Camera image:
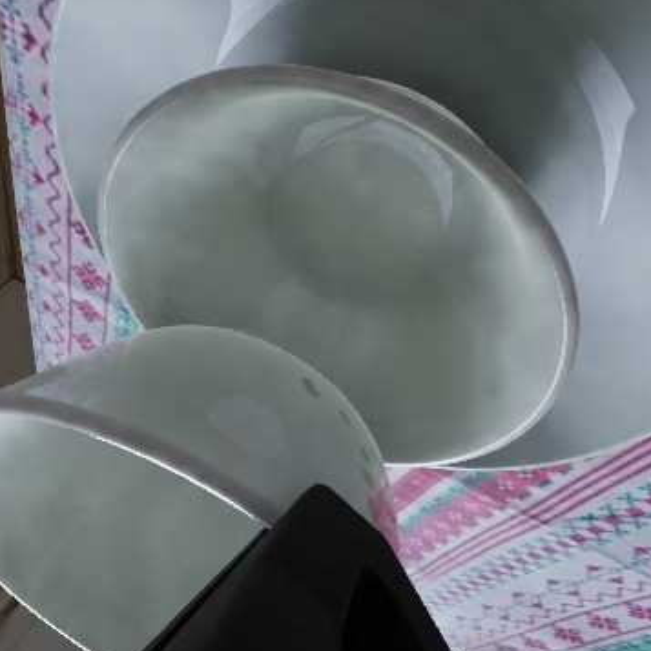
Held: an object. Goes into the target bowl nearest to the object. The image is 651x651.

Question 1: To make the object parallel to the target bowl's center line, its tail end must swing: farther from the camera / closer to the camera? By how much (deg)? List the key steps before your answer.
Leading end at (257, 408)
50 mm back along its center line: (157, 588)
If it were straight, that would be at (155, 594)
The difference has a component of 5.7 px closer to the camera
At about 1.29 px/mm, that's 5.7 / 1.29 = 4.4 mm
Its tail end leans asin(4.4 / 50) = 5° that way, so its leading end points farther from the camera
So: Farther, 5°
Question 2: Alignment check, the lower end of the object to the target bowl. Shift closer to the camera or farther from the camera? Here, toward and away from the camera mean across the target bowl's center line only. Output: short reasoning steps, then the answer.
Leading end at (257, 408), target bowl at (303, 316)
Gap along the axis ≈ 5.7 mm
Pushed straight in, it lands at (266, 392)
Its miss has a component of 83.6 px farther from the camera
Scale that way ≈ 2.48 px/mm
Offset = 83.6 / 2.48 = 33.7 mm
So: Closer
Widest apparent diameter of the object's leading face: 207 px
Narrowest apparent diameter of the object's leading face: 127 px
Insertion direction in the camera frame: [0.39, -0.64, 0.66]
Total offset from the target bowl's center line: 33.7 mm
